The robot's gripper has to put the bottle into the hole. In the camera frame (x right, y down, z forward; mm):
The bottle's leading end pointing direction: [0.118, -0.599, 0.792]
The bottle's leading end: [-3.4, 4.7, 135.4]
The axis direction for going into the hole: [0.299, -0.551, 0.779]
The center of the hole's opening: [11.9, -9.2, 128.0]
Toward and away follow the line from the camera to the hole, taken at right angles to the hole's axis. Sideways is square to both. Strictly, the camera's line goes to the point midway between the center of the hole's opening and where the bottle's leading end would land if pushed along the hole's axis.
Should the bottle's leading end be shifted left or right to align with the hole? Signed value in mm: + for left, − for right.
-7

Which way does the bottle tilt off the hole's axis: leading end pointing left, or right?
Left

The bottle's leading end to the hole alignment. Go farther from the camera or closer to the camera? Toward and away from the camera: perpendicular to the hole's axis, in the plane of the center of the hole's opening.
Closer
